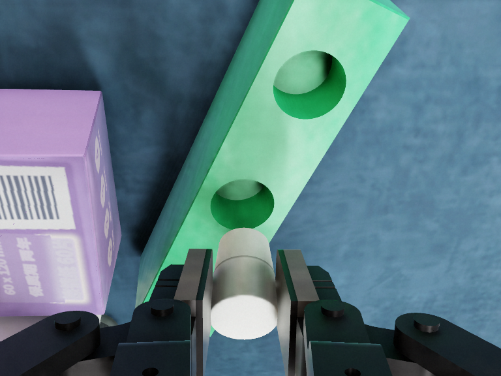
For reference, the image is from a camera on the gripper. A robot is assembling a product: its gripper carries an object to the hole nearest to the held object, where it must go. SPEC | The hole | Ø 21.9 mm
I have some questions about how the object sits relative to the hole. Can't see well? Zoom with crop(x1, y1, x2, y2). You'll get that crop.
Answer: crop(130, 150, 340, 360)
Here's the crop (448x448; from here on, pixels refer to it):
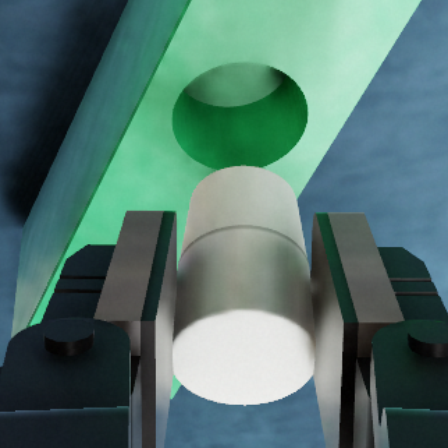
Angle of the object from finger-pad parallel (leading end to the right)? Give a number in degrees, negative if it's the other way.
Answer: 0
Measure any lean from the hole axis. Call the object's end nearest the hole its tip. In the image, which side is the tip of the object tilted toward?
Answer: Right
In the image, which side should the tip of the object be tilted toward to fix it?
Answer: Left
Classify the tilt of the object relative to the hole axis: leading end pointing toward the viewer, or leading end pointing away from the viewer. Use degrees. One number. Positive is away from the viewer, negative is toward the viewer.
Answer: -2
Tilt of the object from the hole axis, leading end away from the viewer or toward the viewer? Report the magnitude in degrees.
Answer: Toward, 2°
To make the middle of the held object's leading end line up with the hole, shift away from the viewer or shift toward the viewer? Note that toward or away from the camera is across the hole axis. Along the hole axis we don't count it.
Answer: Toward
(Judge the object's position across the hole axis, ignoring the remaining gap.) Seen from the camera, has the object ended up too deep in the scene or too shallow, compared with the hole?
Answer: Too deep
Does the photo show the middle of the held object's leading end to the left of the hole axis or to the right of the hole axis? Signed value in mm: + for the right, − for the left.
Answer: -1.4
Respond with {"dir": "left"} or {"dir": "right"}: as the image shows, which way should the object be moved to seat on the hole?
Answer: {"dir": "right"}
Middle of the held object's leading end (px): (243, 203)
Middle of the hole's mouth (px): (240, 118)
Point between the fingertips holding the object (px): (244, 298)
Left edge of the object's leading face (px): (189, 207)
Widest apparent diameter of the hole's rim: 137 px
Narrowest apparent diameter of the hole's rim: 108 px
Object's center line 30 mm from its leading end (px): (243, 361)
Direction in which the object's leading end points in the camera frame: [-0.01, -0.62, 0.79]
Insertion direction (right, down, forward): [-0.10, -0.58, 0.81]
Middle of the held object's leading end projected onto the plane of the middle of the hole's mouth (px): (237, 158)
